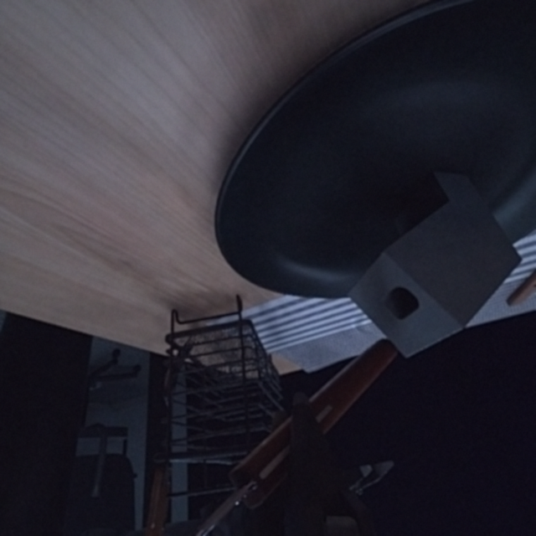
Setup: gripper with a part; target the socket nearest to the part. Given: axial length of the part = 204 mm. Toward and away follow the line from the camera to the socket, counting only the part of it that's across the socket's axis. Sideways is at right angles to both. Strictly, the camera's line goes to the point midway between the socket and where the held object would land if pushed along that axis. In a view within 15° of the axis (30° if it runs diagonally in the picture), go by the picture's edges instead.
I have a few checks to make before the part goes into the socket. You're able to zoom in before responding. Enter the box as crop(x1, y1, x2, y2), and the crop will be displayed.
crop(260, 270, 450, 460)
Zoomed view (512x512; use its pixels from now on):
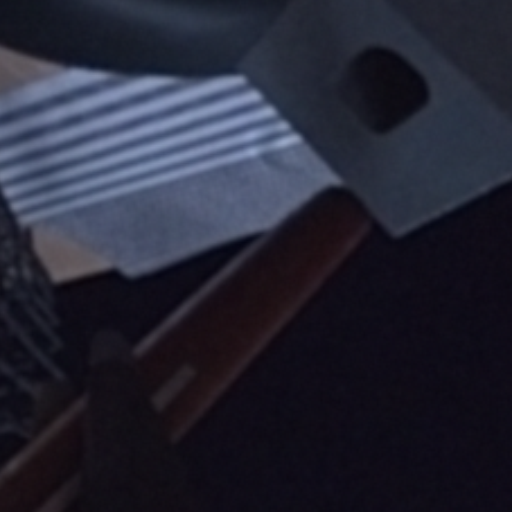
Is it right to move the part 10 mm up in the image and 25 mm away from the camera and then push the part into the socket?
No. That move goes the wrong way. Swing the part's back end 22 degrees away from the camera, pivoting on its leading end. Shift the part 10 mm up in the image and 25 mm toward the camera. Then push it straight in.
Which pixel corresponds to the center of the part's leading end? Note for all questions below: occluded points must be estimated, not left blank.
(331,217)
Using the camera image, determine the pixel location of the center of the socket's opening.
(379,88)
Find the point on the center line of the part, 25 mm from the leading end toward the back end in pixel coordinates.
(271,276)
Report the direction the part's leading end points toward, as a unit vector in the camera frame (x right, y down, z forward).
[0.66, -0.21, 0.72]
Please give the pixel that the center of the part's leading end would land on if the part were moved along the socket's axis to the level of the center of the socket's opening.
(360,188)
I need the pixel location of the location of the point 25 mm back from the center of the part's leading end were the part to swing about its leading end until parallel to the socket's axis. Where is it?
(247,300)
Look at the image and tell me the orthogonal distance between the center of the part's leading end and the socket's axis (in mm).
27
